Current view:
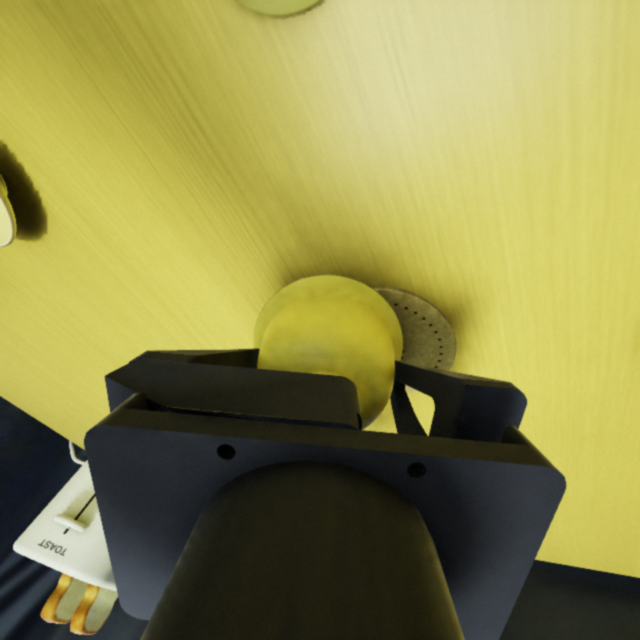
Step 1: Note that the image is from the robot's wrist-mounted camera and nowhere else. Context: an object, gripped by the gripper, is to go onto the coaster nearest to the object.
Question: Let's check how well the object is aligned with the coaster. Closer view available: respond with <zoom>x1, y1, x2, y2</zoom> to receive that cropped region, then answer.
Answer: <zoom>150, 150, 500, 500</zoom>
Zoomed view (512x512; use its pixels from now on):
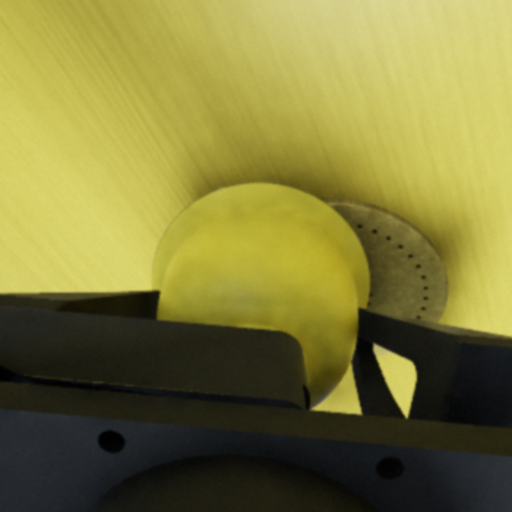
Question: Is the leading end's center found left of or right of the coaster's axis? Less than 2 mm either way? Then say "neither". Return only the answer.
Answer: left
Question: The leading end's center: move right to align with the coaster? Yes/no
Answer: yes
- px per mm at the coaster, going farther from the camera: 1.6
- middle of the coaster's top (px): (333, 293)
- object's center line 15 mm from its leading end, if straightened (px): (249, 314)
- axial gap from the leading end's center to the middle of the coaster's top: 18.0 mm
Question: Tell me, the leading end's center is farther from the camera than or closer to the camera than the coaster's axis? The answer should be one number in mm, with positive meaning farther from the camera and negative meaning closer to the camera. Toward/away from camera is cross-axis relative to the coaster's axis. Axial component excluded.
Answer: -9.2
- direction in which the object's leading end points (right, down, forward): [0.05, -0.37, 0.93]
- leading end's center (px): (259, 288)
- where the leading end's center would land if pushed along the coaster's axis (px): (268, 261)
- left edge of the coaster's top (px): (233, 267)
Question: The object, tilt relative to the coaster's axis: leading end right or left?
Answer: left
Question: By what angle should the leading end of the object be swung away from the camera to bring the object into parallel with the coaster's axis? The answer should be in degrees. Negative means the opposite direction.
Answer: -19
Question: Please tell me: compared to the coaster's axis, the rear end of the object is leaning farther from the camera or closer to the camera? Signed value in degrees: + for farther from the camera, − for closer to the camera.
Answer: -19
